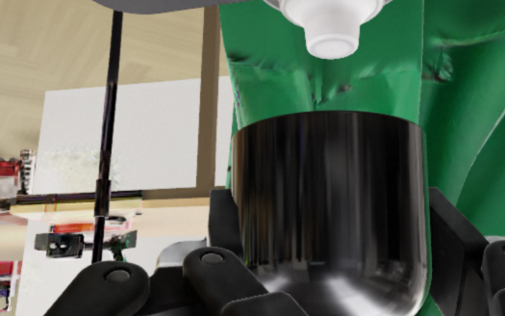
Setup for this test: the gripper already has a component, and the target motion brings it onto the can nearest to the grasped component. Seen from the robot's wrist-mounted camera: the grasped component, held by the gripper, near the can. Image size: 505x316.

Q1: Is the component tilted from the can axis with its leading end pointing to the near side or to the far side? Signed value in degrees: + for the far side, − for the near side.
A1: -1

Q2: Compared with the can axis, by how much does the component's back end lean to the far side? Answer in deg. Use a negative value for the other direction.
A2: 1

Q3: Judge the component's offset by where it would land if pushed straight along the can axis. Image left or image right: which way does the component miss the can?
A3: Image left

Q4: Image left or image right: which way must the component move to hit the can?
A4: Image right

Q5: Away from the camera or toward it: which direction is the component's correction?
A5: Away from the camera.

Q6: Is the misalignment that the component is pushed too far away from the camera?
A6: No
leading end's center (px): [326, 141]
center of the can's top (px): [332, 49]
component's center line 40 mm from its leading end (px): [329, 287]
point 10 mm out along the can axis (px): [332, 79]
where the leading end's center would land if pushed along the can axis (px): [324, 39]
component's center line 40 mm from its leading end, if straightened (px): [328, 287]
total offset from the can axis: 6.9 mm
